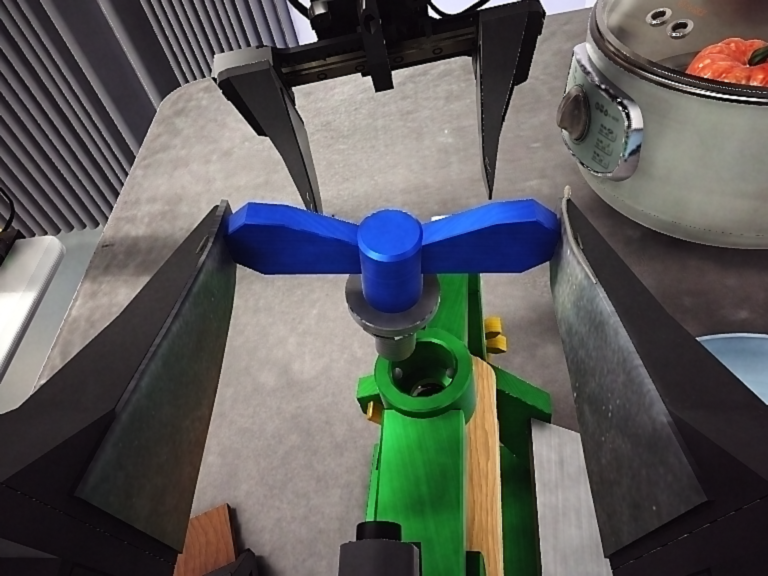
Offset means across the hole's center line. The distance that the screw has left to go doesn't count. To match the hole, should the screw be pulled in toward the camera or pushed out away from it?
Pulled in

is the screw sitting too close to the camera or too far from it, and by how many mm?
too far from the camera, 4.0 mm

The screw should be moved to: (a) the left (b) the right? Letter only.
b

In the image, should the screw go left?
No

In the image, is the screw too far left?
Yes

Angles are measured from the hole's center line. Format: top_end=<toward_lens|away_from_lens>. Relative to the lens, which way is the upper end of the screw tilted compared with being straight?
top_end=toward_lens

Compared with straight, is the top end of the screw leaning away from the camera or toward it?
Toward

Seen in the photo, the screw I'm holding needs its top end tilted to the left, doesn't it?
Yes
